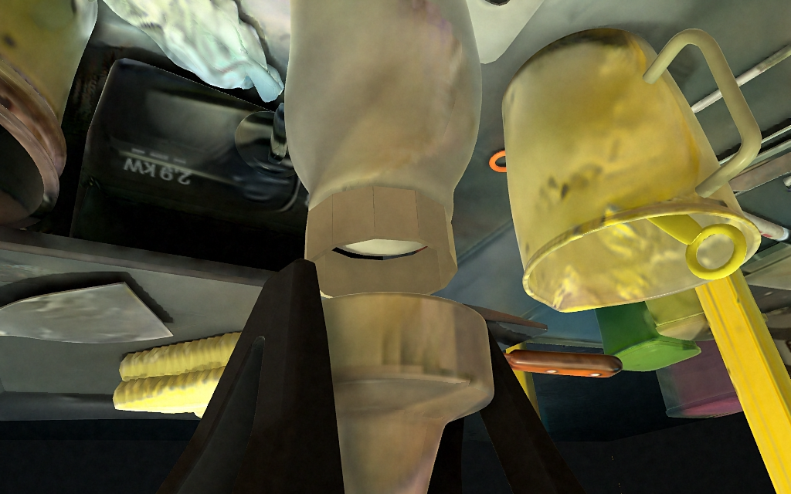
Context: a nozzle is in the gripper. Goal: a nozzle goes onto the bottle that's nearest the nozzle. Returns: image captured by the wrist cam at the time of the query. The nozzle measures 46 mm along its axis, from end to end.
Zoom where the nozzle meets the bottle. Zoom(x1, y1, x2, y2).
zoom(110, 4, 600, 494)
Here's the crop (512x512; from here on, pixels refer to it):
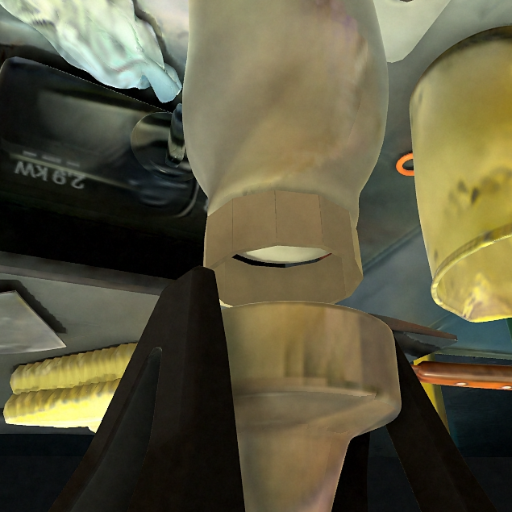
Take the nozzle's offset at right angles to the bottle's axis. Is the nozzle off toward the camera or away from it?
toward
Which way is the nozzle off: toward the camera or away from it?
Toward the camera, 10 mm.
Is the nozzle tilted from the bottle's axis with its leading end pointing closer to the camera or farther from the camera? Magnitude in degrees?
Farther, 1 degree
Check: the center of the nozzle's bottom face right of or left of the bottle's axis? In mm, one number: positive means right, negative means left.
0
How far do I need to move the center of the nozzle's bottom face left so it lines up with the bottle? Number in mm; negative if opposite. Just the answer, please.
0
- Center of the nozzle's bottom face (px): [286, 339]
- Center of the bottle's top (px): [282, 283]
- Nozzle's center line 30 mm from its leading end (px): [294, 497]
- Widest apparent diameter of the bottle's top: 158 px
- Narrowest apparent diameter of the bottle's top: 72 px
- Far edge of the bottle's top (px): [284, 315]
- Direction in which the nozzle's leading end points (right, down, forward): [-0.06, -0.86, 0.51]
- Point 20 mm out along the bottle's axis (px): [286, 363]
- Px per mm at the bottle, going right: 4.1
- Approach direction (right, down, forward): [-0.06, -0.87, 0.50]
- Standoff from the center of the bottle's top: 18 mm
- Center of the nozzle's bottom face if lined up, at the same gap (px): [286, 355]
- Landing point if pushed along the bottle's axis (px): [282, 263]
